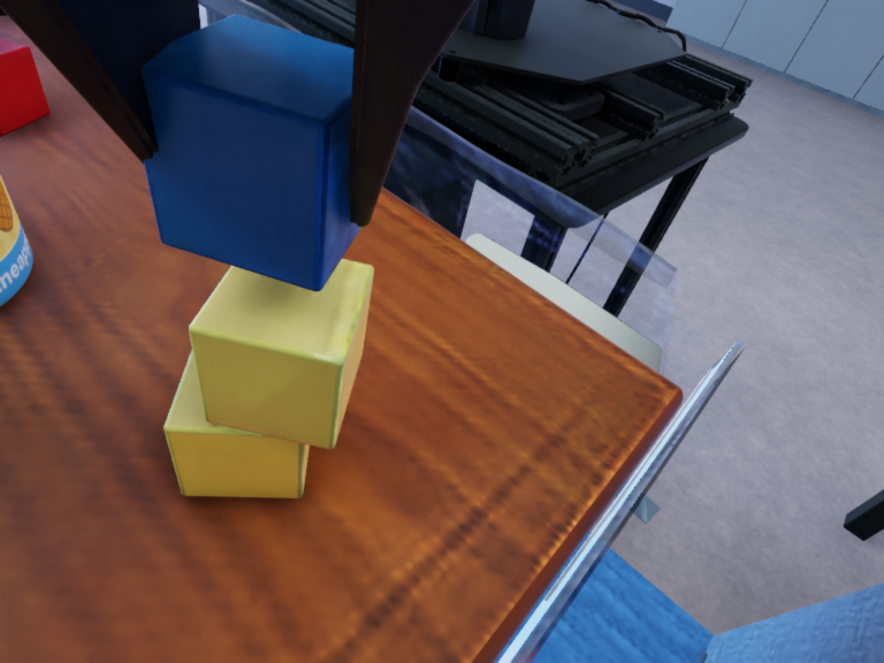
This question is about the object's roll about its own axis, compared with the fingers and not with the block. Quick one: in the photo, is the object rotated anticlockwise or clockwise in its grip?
It's rotated clockwise in its grip.
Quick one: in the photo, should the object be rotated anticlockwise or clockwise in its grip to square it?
It should be rotated anticlockwise in its grip.
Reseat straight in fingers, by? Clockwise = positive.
-12°
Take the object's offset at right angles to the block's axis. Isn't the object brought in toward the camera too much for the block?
No
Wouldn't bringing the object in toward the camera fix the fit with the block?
Yes
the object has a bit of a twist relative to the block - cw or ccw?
cw
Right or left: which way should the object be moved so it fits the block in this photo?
right
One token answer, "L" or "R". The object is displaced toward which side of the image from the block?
L
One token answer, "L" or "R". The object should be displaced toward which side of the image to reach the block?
R
